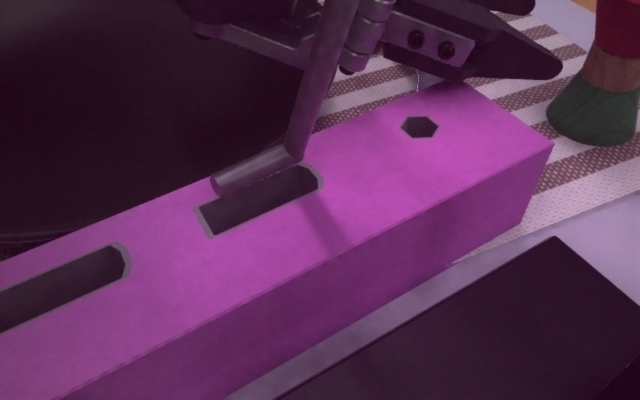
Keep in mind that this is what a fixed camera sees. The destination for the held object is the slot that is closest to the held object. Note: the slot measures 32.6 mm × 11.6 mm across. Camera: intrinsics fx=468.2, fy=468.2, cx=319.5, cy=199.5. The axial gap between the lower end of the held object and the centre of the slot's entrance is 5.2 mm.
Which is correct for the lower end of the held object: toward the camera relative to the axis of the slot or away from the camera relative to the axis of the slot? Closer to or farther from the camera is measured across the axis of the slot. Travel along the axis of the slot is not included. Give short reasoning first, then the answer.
Bottom at (259, 172), slot at (261, 196)
Gap along the axis ≈ 5.2 mm
Pushed straight in, it lands at (261, 185)
Its miss has a component of 10.8 px away from the camera
Scale that way ≈ 2.58 px/mm
Offset = 10.8 / 2.58 = 4.2 mm
Answer: away
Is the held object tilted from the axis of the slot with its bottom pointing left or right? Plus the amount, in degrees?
left, 12 deg
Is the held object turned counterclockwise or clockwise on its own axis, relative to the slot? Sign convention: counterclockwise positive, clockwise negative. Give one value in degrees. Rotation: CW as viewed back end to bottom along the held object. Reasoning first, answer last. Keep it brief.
Across its bottom, its midline runs from (214, 192) to (299, 153)
Matched to the slot, that would run from (212, 188) to (301, 157)
So it's rolled about 6° counterclockwise
Answer: 6
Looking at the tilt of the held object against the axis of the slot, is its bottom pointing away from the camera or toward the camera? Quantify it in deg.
away, 17 deg
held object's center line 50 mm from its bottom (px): (292, 28)
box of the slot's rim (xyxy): [199, 164, 317, 235]
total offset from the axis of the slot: 4.2 mm
